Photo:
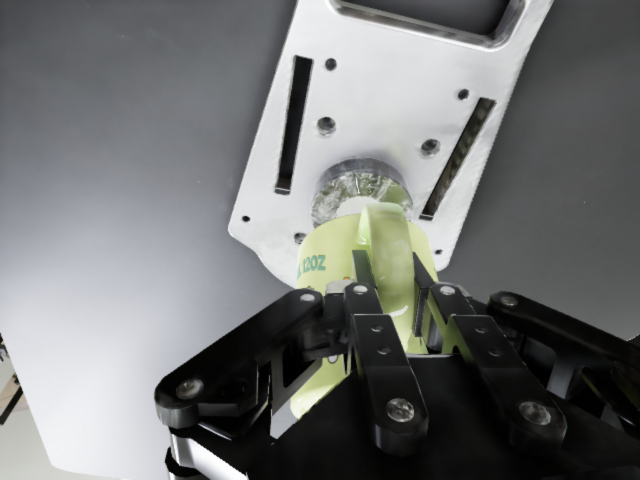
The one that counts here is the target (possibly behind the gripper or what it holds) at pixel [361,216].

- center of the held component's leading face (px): (363, 256)
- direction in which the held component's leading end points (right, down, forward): [0.01, -0.78, 0.63]
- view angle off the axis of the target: 40°
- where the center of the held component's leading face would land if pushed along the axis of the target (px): (361, 225)

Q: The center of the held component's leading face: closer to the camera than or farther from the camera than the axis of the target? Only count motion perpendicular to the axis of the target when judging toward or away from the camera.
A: farther

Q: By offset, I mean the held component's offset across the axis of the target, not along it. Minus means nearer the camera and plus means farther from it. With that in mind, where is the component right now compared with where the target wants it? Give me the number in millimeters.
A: +8.4 mm

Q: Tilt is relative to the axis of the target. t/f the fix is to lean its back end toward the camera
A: true

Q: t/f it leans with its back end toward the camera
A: false
